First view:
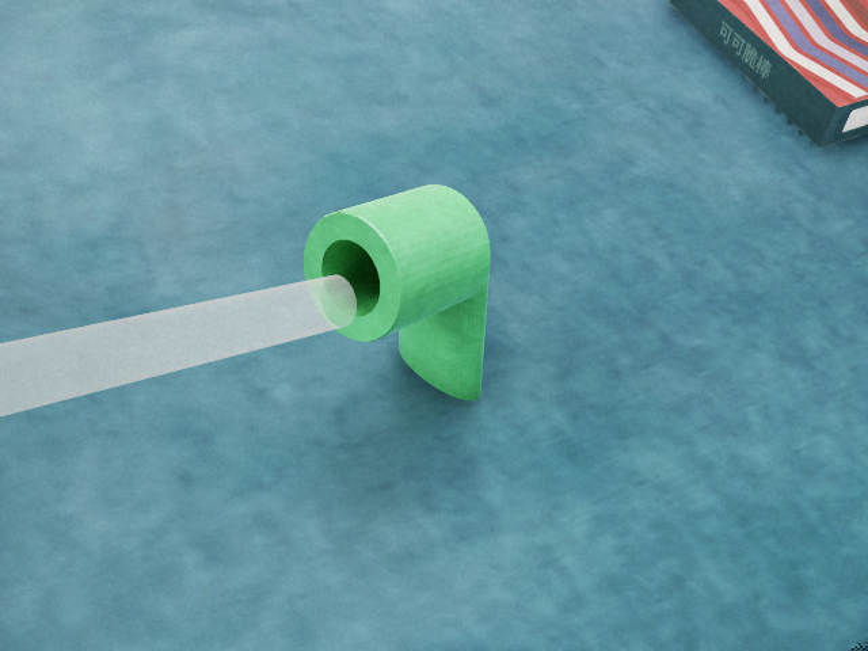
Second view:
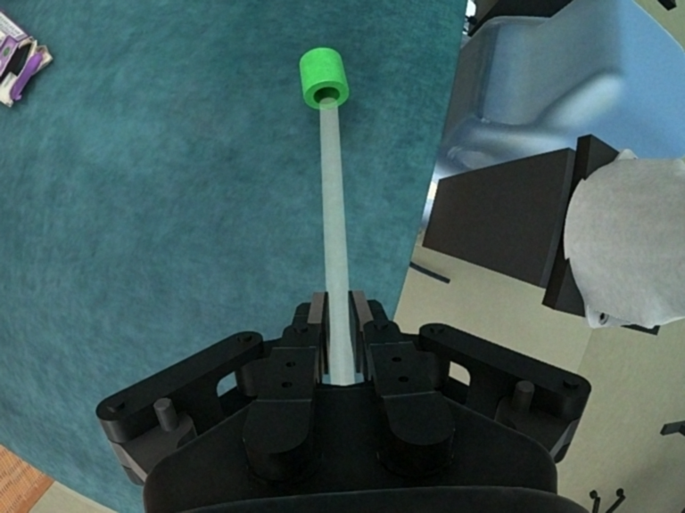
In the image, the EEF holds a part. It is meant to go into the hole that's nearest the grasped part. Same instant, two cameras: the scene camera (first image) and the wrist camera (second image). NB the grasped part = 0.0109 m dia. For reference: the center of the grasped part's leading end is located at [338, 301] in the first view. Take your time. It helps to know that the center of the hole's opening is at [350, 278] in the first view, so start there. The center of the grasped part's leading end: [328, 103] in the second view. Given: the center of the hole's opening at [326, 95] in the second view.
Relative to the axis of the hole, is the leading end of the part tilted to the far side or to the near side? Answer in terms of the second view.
far side
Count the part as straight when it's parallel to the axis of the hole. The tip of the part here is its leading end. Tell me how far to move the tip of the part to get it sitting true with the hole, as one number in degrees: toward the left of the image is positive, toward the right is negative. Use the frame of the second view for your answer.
5°
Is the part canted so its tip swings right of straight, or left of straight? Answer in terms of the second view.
Right
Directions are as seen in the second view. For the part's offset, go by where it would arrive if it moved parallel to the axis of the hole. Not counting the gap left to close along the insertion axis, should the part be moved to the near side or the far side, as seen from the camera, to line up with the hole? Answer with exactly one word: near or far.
near
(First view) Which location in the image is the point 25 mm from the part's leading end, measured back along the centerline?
[238, 324]
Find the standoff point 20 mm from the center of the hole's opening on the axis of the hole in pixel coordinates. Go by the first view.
[278, 305]
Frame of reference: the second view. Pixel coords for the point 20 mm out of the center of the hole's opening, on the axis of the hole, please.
[331, 120]
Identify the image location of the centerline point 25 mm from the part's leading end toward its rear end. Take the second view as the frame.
[330, 134]
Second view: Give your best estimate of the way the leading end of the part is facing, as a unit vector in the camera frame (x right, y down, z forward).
[-0.05, -0.95, 0.29]
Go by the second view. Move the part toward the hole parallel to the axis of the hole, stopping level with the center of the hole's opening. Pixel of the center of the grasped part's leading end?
[327, 100]
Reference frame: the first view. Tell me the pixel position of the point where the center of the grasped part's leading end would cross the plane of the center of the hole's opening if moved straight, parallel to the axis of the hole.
[348, 297]
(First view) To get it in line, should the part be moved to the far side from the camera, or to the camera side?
To the camera side, 2.6 mm.
